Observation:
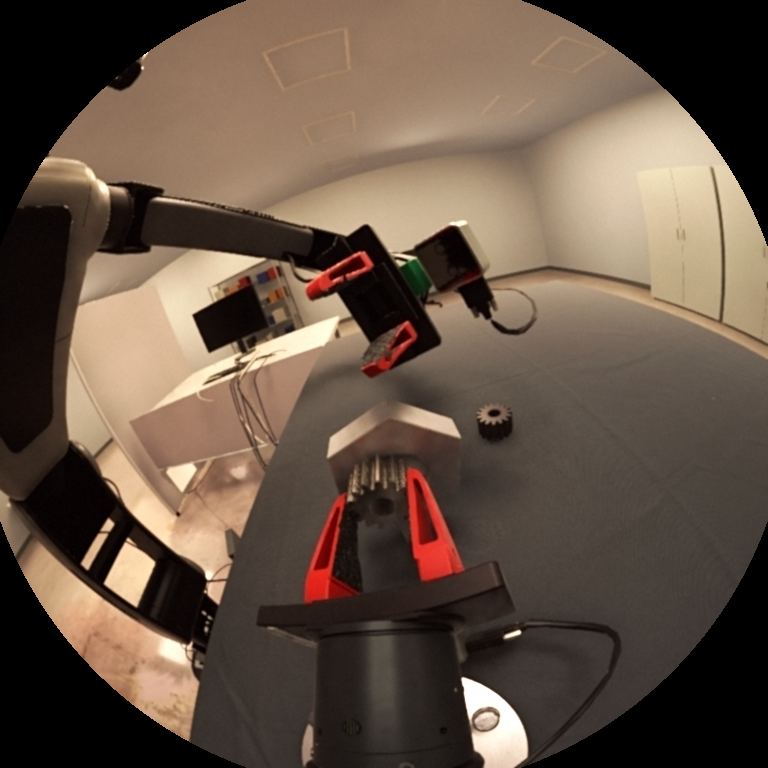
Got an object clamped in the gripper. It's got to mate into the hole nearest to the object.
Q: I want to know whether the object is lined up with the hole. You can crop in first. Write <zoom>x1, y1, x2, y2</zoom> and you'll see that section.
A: <zoom>300, 370, 480, 550</zoom>
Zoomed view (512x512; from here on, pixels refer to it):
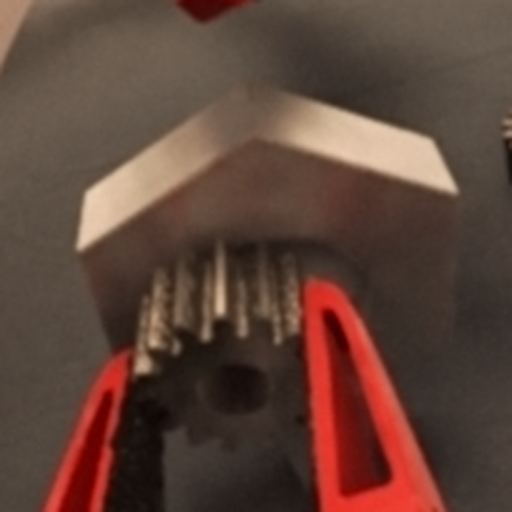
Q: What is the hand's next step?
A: Swing the object's rear end 2° right and 4° away from the camera, pivoting on its leading end. Move the object 10.8 mm right and 4.5 mm away from the camera. Then guide it straight in.
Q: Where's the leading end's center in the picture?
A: (233, 310)
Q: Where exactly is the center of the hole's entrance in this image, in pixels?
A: (280, 306)
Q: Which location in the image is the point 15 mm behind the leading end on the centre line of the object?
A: (234, 355)
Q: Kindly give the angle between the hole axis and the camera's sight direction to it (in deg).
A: 45
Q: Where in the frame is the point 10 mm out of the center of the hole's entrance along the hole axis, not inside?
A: (285, 336)
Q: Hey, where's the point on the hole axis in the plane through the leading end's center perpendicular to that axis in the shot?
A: (282, 318)
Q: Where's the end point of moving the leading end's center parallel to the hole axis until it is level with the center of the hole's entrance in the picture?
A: (232, 298)
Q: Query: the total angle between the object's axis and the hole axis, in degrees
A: 5
